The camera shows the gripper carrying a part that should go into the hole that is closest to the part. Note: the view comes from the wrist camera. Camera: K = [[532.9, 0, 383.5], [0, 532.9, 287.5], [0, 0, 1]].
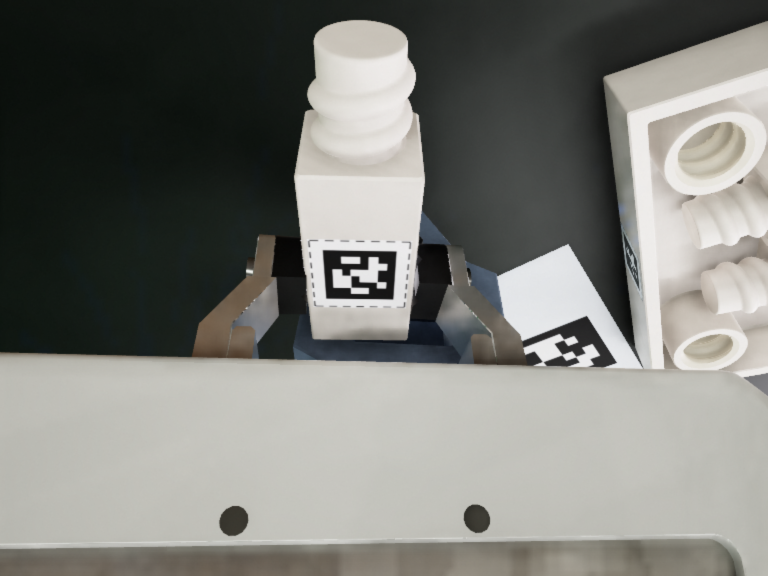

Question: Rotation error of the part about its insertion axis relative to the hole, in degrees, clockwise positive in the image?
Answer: -2.8
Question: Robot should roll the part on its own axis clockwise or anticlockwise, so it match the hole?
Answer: clockwise
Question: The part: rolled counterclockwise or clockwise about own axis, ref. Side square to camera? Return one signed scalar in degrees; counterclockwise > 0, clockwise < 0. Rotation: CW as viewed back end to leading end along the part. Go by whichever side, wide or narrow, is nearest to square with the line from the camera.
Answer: -1.1
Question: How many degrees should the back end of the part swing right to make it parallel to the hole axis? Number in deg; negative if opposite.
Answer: -0.2
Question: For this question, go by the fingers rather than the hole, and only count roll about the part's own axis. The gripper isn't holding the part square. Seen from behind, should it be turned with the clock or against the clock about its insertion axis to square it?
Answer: It should be turned against the clock.
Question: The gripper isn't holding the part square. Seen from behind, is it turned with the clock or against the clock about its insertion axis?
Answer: It's turned with the clock.
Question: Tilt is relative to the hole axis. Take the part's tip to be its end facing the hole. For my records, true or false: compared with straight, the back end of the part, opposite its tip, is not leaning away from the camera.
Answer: True
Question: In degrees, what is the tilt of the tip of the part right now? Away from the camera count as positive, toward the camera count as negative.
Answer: +5.0°
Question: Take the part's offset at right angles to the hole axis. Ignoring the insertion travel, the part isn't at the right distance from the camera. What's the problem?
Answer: It's too close to the camera.
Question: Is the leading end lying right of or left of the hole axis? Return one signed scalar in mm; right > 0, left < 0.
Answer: -14.2
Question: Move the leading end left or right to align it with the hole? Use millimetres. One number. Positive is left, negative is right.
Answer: -14.2
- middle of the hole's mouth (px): [402, 306]
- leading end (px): [360, 304]
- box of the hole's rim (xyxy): [349, 271, 455, 346]
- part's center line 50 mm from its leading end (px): [360, 182]
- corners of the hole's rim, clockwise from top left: [357, 271], [450, 275], [455, 346], [349, 341]
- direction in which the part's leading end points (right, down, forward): [-0.03, 0.67, 0.74]
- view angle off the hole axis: 45.1°
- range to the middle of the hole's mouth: 18.2 cm
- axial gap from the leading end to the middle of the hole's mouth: 3.0 mm
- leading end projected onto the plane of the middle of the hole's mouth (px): [360, 310]
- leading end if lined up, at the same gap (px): [403, 299]
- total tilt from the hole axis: 5.0°
